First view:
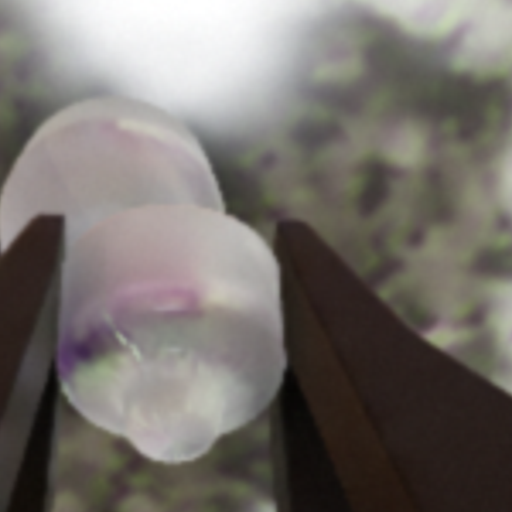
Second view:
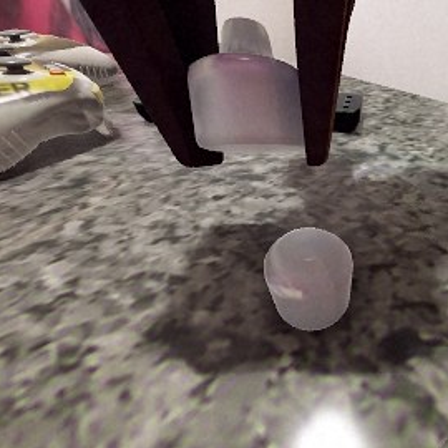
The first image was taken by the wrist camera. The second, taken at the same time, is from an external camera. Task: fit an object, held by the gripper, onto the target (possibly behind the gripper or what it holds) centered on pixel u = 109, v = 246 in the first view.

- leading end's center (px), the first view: (169, 281)
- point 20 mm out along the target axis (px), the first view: (104, 296)
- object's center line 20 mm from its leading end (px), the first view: (173, 432)
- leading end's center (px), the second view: (258, 149)
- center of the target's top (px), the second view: (306, 242)
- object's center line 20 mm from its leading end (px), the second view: (245, 32)
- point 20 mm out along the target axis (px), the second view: (298, 184)
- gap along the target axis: 31 mm
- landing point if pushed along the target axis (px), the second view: (281, 254)
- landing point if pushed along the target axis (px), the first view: (165, 206)
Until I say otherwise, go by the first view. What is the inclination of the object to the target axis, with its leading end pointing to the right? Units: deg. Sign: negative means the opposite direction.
-0.8
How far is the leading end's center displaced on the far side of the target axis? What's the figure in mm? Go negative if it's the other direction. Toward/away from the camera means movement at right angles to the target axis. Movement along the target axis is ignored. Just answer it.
-5
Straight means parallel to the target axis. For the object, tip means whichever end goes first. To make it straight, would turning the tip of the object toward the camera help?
No
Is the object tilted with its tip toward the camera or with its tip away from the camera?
It's tilted 27.7° with its tip toward the camera.
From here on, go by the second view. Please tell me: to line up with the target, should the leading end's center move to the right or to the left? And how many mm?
right, 8 mm
